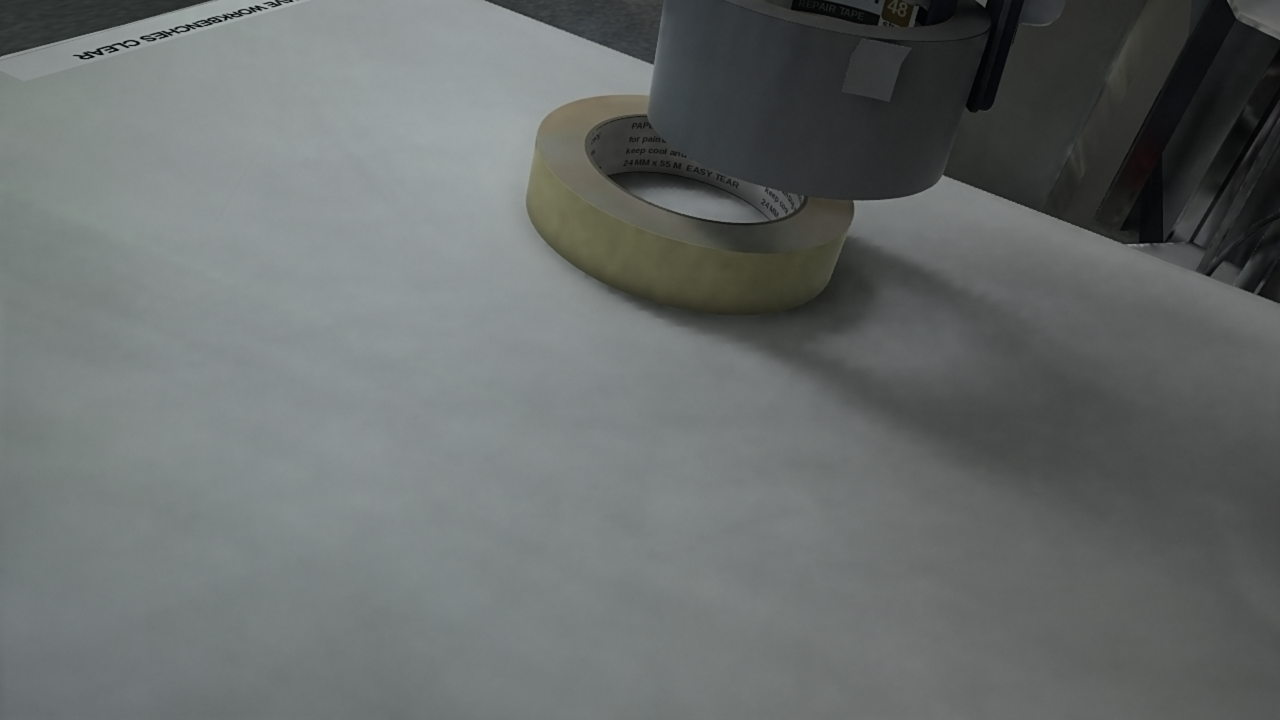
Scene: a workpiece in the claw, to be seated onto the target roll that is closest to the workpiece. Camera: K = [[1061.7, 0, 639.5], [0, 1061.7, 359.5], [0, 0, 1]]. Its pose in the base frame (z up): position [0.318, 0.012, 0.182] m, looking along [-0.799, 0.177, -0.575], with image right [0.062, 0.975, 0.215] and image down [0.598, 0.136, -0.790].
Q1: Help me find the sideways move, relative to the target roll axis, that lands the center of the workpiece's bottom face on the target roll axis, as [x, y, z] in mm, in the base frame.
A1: [-11.3, -27.1, 0.0]

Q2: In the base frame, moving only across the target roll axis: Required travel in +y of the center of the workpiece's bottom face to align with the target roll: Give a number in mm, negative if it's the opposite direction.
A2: -27.1

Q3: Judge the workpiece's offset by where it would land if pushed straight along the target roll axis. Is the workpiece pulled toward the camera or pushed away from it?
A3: pulled

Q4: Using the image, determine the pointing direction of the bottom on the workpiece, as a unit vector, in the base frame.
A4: [0.04, 0.07, -1.00]

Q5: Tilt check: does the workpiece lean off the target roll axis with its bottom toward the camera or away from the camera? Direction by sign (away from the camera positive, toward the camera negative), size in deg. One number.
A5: -1.1

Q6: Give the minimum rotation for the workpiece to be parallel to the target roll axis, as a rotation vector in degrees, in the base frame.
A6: [-4, 2, 0]

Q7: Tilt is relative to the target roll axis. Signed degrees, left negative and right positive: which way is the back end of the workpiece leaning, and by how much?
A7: -4.4°

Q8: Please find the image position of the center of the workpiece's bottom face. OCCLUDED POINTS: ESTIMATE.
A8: (795, 132)

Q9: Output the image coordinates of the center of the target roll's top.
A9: (697, 165)

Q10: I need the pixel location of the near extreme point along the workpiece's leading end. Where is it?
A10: (783, 191)

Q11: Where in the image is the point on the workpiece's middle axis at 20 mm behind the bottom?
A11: (809, 75)

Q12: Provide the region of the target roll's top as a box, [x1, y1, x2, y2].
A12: [537, 94, 853, 252]

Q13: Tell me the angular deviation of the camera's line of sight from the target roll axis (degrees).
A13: 65.7 degrees

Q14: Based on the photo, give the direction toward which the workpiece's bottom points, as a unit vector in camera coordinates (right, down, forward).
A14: [-0.14, 0.82, 0.55]

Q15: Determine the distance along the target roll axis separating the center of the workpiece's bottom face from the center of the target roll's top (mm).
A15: 23.3 mm

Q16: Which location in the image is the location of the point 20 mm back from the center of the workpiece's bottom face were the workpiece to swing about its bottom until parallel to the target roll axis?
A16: (813, 76)

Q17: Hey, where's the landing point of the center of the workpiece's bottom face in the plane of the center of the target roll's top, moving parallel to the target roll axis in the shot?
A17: (775, 192)
